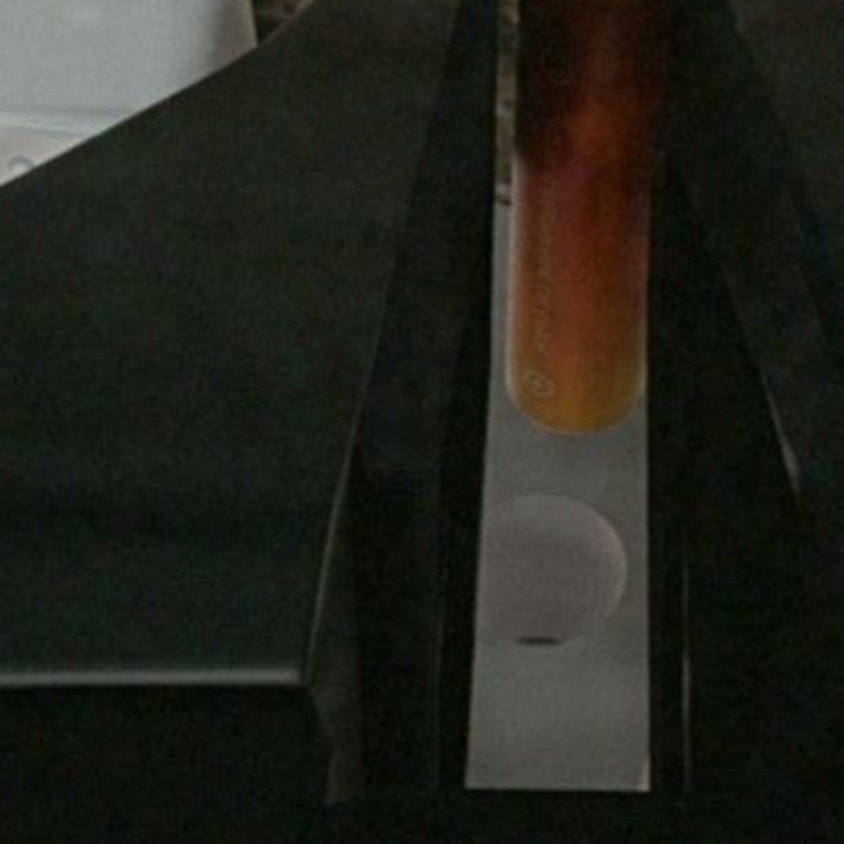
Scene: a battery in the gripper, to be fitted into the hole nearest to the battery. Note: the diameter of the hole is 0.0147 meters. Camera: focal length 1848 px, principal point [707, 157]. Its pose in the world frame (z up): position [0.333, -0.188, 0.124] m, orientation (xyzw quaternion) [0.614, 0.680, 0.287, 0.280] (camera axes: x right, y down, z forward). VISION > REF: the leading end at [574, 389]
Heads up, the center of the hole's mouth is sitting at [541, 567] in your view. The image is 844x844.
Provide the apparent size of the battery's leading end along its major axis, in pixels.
135 px
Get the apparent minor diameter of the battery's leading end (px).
110 px
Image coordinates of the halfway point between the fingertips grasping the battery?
[601, 16]
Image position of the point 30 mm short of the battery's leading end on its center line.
[597, 105]
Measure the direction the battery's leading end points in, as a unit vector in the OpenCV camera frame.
[-0.10, 0.68, 0.73]
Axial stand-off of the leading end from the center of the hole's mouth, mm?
30.0 mm
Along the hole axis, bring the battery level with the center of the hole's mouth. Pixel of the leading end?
[561, 593]
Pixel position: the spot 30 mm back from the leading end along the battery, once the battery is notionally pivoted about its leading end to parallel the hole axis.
[592, 106]
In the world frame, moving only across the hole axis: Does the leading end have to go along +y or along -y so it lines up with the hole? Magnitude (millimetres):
-y, 2.0 mm
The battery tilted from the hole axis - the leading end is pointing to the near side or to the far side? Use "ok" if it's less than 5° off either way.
ok
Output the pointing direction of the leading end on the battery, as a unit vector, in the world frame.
[1.00, -0.01, 0.00]
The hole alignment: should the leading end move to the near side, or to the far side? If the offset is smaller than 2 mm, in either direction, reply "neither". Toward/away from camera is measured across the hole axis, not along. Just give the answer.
far side
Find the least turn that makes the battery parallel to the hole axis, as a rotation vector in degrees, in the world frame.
[0, 0, 1]
